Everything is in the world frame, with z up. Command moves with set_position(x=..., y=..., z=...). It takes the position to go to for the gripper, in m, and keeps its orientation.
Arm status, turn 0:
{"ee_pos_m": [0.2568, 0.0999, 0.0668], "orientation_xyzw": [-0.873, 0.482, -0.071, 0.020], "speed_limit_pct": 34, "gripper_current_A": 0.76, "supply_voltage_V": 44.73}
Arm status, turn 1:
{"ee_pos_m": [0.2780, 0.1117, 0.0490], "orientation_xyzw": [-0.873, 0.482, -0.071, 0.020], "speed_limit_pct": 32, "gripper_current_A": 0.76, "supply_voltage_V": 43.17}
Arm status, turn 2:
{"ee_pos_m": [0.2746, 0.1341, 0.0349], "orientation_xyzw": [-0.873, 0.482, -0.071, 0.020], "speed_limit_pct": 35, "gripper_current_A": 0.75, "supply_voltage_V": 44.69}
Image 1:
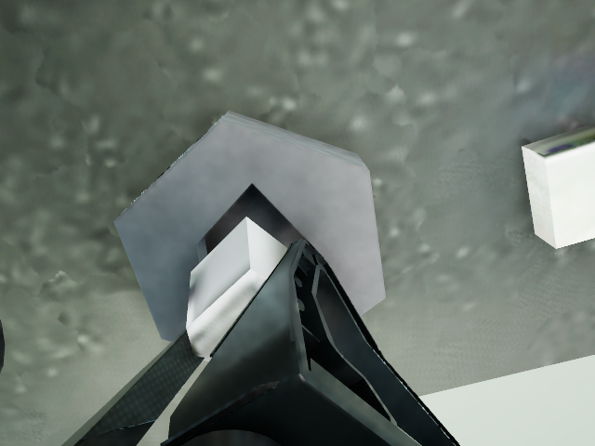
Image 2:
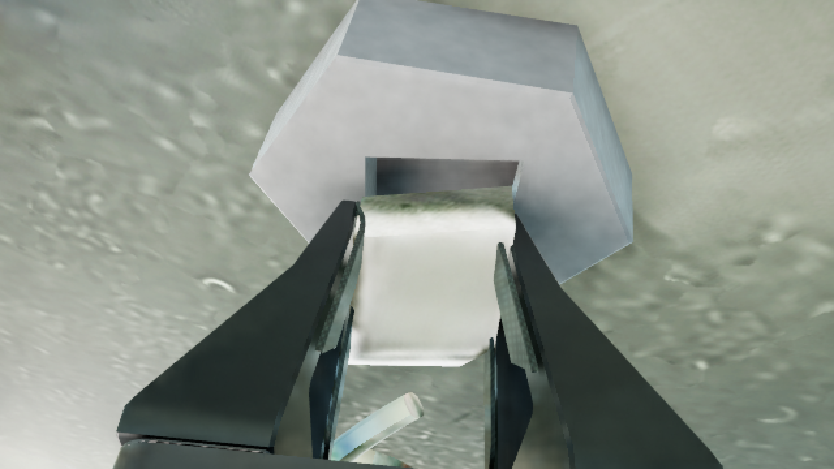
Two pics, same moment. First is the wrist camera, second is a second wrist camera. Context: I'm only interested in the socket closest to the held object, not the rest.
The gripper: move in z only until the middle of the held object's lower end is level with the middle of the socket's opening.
set_position(x=0.2746, y=0.1341, z=0.0223)

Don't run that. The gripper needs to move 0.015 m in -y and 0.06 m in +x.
set_position(x=0.3346, y=0.1191, z=0.0349)
